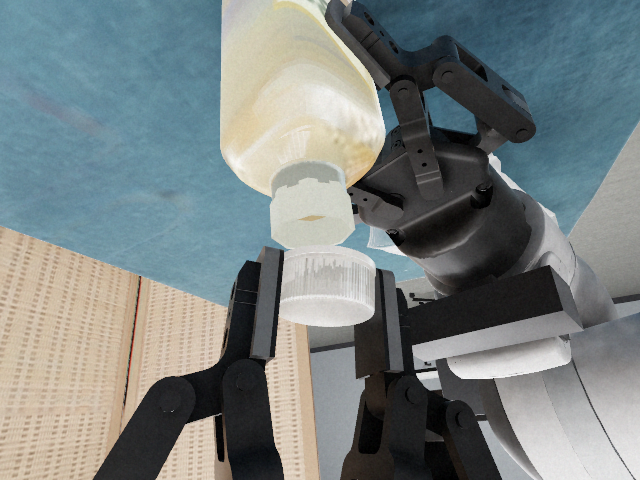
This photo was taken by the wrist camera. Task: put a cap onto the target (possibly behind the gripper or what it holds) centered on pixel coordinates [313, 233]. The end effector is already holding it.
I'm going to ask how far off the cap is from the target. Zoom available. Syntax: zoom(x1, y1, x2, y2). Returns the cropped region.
zoom(240, 160, 400, 320)
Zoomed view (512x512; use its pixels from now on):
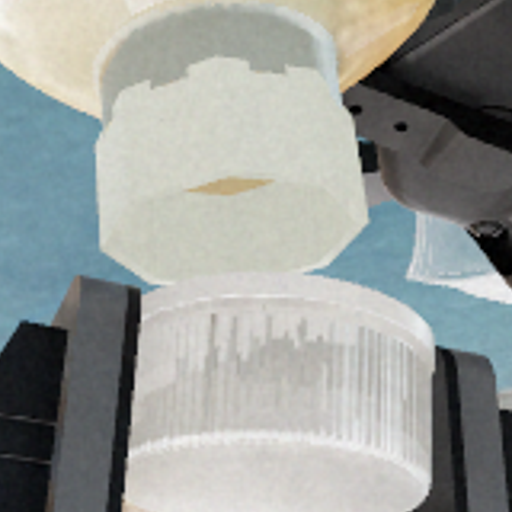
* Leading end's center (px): (273, 342)
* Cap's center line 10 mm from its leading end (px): (270, 424)
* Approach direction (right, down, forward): [-0.10, -0.90, 0.42]
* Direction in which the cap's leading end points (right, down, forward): [0.05, -0.88, 0.47]
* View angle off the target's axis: 64°
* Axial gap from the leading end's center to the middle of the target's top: 12 mm
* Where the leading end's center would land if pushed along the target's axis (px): (263, 251)
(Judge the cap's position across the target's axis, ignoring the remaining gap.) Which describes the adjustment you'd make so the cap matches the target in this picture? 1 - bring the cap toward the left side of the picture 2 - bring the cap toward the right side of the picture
1
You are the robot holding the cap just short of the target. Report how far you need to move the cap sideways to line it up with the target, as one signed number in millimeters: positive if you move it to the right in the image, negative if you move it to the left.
-3 mm
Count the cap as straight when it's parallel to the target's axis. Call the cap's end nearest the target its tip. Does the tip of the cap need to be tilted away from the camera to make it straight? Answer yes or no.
no
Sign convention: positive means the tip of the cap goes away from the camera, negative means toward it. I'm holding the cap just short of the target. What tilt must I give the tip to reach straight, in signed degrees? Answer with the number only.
-3
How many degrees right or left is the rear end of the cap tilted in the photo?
8° left.
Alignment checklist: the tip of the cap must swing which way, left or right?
left
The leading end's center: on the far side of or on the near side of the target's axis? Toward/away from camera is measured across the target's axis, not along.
Far side
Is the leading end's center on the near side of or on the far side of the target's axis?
Far side
